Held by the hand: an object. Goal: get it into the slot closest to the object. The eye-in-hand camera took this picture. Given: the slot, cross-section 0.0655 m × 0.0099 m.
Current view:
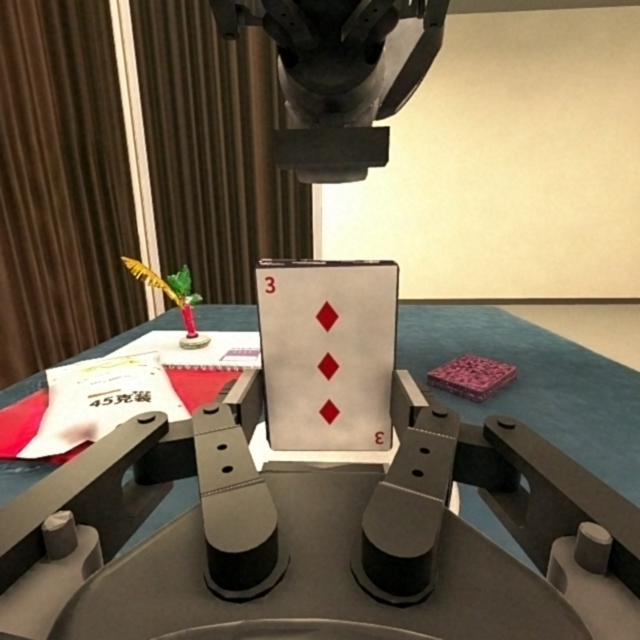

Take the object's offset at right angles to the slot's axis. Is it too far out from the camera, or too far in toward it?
Too far in toward the camera, 3.6 mm.
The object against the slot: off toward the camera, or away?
toward the camera
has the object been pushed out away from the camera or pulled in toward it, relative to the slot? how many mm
pulled in toward the camera, 3.6 mm
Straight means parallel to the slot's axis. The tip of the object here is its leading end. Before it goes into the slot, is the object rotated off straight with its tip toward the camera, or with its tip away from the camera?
It's rotated with its tip away from the camera.
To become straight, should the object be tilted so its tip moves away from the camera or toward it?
It should be tilted so its tip moves toward the camera.
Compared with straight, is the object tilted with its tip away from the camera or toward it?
It's tilted with its tip away from the camera.
